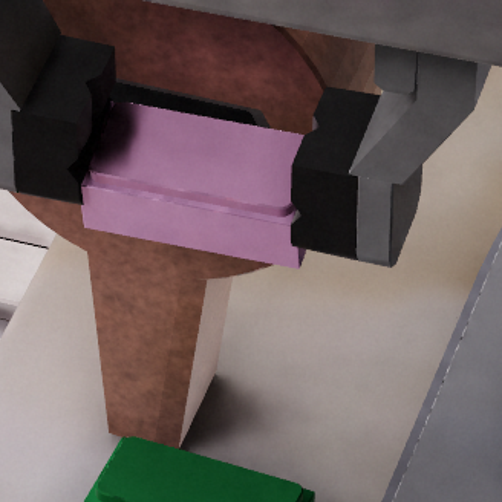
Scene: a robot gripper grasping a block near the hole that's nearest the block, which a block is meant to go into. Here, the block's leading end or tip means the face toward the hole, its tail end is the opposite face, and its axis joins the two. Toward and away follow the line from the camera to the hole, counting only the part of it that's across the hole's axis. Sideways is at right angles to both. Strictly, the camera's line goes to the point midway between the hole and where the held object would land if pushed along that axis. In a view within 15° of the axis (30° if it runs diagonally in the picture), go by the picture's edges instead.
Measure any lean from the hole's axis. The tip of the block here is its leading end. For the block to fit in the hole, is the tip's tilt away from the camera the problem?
No

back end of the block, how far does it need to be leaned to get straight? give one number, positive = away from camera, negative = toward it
-10.8°

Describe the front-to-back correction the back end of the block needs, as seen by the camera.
Leaning toward the camera

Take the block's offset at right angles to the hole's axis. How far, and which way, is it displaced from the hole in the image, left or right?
10 mm right

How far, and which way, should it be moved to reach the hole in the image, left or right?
10 mm left

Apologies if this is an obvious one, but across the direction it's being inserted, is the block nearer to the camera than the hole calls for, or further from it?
nearer

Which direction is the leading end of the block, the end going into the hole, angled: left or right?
left

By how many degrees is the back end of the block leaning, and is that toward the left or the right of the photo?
5.3°, toward the right.

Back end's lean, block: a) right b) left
a

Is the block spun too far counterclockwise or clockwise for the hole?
Counterclockwise
